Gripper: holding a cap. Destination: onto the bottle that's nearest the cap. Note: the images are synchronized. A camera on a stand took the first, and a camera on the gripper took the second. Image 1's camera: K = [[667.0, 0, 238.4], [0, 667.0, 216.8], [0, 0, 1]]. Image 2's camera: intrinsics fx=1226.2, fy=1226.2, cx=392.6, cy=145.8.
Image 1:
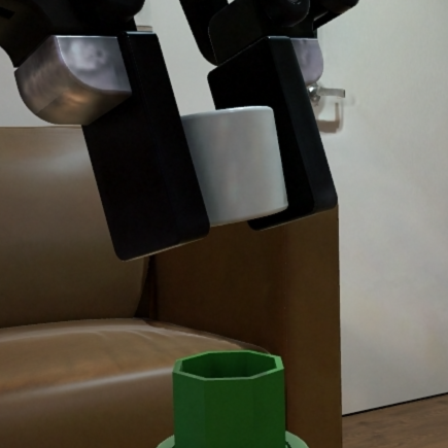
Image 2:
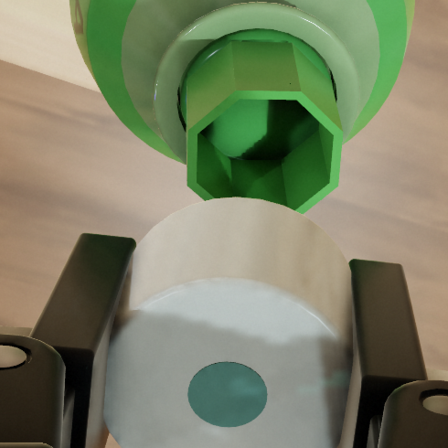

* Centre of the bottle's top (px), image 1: [228, 364]
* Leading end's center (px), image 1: [215, 220]
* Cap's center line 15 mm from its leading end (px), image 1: [203, 146]
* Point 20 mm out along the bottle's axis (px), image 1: [225, 270]
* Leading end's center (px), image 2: [240, 297]
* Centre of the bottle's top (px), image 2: [265, 159]
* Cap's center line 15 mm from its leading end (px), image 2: [231, 365]
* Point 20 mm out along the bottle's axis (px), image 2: [274, 233]
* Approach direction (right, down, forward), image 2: [-0.15, -0.50, 0.85]
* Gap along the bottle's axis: 31 mm
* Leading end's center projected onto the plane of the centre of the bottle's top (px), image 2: [230, 173]
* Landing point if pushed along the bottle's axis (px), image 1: [219, 371]
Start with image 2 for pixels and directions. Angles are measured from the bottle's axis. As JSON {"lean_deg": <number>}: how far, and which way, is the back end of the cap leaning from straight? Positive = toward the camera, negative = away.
{"lean_deg": 5}
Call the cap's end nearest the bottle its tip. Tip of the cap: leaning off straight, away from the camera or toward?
Away
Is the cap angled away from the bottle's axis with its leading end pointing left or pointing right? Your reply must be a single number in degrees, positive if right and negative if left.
6
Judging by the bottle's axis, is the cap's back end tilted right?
No
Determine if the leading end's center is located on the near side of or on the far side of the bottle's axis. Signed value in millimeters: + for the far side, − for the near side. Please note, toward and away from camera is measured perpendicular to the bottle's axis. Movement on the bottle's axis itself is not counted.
2
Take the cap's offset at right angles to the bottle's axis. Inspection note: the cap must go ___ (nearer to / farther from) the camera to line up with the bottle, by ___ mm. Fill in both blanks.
Nearer to, 2 mm
